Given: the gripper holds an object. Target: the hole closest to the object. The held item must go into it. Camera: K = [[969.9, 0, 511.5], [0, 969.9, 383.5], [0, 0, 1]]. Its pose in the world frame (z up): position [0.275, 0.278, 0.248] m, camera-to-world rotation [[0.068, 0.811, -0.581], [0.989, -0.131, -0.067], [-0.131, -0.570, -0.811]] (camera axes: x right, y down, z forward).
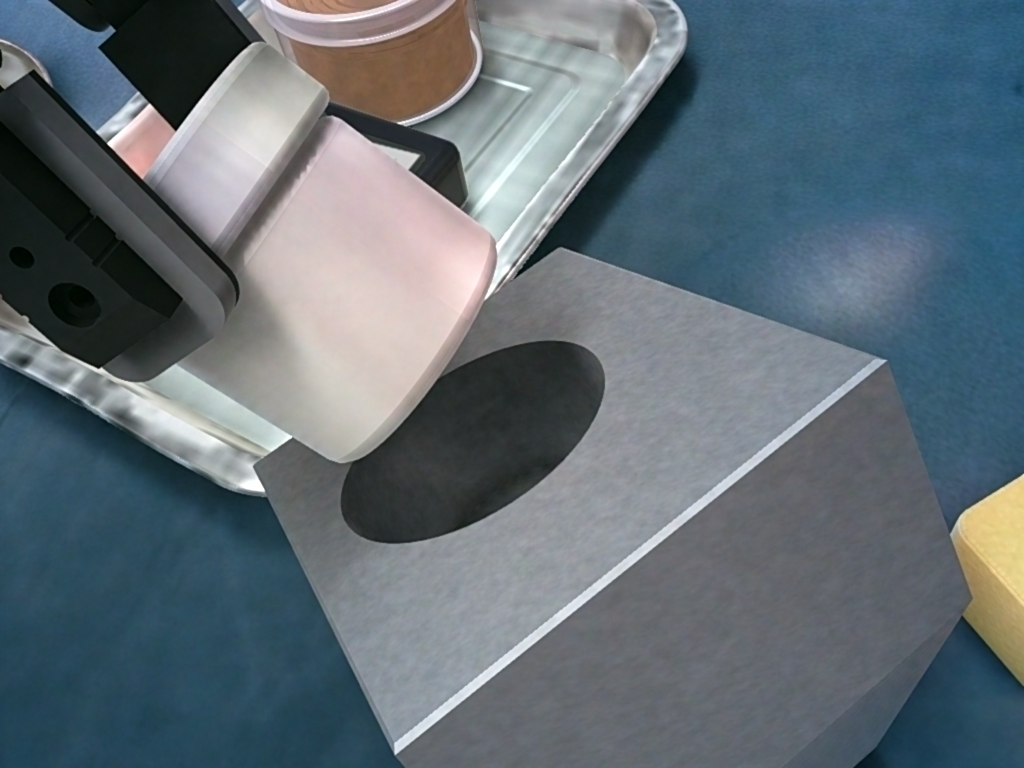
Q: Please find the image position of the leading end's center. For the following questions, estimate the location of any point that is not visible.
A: (419, 351)
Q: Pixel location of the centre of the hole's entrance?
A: (468, 433)
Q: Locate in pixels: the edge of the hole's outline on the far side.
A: (435, 380)
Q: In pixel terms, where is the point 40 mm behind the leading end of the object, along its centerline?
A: (216, 212)
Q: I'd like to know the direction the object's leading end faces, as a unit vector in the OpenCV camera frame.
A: [0.78, 0.54, 0.32]
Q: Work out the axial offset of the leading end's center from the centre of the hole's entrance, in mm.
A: 17.1 mm
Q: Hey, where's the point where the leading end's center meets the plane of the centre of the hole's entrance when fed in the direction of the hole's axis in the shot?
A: (466, 425)
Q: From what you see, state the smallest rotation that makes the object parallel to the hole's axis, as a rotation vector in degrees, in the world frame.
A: [-22, 1, -9]
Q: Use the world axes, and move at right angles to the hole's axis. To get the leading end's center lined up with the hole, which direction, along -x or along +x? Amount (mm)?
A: +x, 2.6 mm
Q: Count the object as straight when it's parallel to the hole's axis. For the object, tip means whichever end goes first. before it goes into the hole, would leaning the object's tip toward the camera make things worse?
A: yes
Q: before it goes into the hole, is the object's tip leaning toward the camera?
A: yes
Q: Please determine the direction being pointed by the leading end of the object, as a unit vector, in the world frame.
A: [0.31, 0.68, -0.67]
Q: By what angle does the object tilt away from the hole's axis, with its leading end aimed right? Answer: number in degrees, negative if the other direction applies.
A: 22
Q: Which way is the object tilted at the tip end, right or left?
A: Right
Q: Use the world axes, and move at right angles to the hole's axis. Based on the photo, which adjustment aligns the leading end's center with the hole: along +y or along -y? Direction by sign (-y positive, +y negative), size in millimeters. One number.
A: -0.6
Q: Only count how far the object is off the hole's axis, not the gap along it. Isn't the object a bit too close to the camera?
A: No
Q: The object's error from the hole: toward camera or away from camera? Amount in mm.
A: Away from camera, 3.0 mm.
